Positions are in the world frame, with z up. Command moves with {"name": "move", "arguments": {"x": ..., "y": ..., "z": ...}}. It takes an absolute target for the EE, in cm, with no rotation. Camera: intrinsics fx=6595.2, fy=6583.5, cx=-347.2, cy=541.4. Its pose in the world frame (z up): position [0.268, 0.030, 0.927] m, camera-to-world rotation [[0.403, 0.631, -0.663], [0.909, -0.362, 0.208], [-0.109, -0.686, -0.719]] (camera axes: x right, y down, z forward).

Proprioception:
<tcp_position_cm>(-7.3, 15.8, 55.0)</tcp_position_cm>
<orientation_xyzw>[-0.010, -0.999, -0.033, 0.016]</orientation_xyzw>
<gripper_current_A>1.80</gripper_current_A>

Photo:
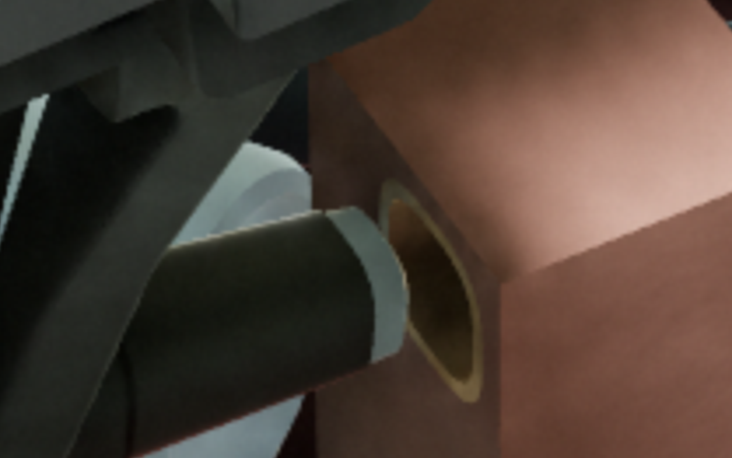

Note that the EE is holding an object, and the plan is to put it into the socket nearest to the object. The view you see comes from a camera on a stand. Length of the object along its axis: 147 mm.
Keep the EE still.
{"name": "move", "arguments": {"x": -7.3, "y": 15.8, "z": 55.0}}
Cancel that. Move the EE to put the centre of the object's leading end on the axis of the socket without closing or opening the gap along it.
{"name": "move", "arguments": {"x": -7.0, "y": 15.8, "z": 55.0}}
